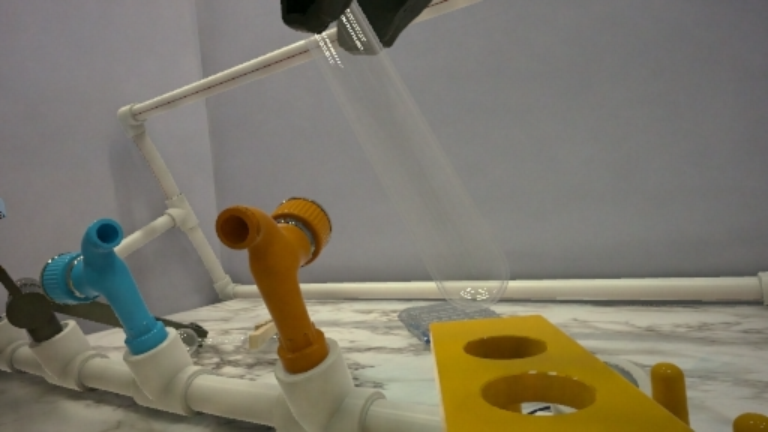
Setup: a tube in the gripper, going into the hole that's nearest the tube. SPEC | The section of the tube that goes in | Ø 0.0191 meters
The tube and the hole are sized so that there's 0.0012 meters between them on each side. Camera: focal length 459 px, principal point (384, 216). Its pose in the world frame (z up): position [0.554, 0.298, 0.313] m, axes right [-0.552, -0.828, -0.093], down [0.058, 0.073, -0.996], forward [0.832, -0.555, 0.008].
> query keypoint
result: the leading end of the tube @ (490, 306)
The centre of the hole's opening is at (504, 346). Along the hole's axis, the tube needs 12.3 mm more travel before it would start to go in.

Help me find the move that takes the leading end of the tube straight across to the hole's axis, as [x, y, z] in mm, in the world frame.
[2.0, -6.0, 0.0]
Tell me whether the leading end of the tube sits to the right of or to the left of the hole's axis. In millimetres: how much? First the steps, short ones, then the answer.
Lower end at (490, 306), hole at (504, 346)
Gap along the axis ≈ 12.3 mm
Pushed straight in, it lands at (494, 353)
Its miss has a component of 10.6 px to the left
Scale that way ≈ 3.86 px/mm
Offset = 10.6 / 3.86 = 2.7 mm
Final answer: 2.7 mm left
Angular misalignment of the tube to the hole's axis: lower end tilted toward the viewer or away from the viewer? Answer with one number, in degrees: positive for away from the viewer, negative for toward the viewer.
-8
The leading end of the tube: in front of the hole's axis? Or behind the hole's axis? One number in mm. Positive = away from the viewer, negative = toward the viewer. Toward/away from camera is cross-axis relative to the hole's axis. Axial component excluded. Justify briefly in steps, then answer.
Lower end at (490, 306), hole at (504, 346)
Gap along the axis ≈ 12.3 mm
Pushed straight in, it lands at (494, 353)
Its miss has a component of 6.4 px toward the viewer
Scale that way ≈ 1.12 px/mm
Offset = 6.4 / 1.12 = 5.7 mm
Final answer: -5.7
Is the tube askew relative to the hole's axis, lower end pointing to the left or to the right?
Right
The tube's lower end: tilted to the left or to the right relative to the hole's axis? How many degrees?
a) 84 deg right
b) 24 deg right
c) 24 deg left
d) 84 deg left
b
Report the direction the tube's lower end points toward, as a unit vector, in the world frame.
[-0.38, -0.20, -0.90]
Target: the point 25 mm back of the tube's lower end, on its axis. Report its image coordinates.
(443, 223)
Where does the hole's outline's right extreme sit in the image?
(547, 345)
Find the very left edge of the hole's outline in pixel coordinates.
(463, 347)
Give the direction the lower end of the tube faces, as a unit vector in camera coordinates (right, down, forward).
[0.46, 0.86, -0.21]
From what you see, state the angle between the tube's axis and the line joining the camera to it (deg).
87
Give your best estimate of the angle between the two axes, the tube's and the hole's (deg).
25
